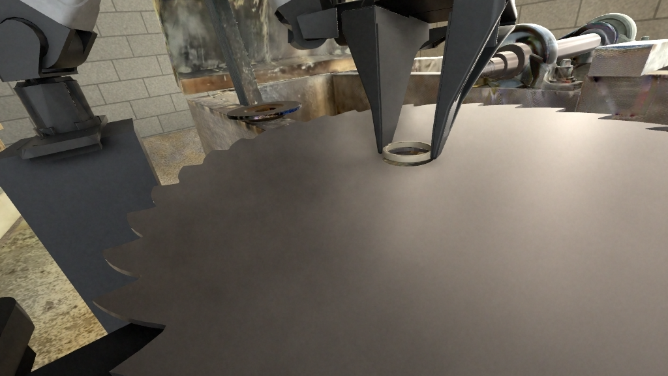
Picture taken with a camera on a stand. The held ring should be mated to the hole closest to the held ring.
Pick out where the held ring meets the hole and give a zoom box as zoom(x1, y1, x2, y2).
zoom(360, 110, 460, 210)
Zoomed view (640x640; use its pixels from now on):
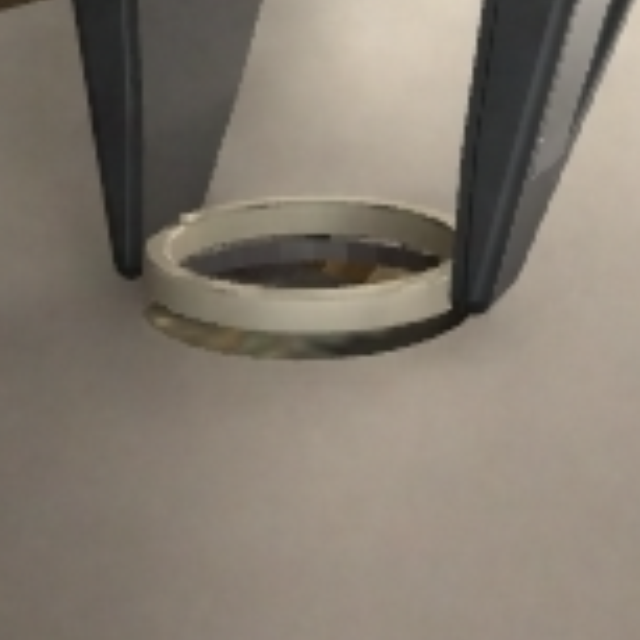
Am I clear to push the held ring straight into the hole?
Yes. It's lined up and straight, so push it straight in.
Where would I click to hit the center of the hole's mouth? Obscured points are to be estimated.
(305, 295)
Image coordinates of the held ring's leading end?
(308, 276)
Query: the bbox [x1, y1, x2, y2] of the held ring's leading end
[142, 227, 481, 334]
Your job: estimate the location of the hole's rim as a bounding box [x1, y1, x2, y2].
[139, 240, 479, 359]
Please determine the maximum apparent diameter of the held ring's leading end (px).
339 px
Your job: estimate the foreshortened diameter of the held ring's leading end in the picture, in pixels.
107 px
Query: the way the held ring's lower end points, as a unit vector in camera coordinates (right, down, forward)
[0.09, 0.90, 0.42]
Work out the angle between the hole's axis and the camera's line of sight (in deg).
68.8°
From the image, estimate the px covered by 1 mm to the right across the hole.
11.1
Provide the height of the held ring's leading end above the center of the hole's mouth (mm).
1.8 mm
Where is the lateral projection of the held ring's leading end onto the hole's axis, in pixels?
(305, 277)
